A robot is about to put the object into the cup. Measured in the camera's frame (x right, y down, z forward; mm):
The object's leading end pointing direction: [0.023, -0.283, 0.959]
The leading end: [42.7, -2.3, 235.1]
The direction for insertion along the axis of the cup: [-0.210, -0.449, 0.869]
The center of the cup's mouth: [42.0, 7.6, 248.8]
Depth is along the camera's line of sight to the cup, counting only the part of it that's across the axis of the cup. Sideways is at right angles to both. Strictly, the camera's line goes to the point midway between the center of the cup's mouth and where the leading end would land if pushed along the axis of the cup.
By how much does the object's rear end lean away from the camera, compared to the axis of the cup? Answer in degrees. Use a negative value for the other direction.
-17

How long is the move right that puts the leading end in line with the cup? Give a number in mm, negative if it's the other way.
-8.4

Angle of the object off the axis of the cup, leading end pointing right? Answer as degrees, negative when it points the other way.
4

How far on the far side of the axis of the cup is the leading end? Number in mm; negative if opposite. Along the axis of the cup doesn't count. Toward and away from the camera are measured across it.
-12.5
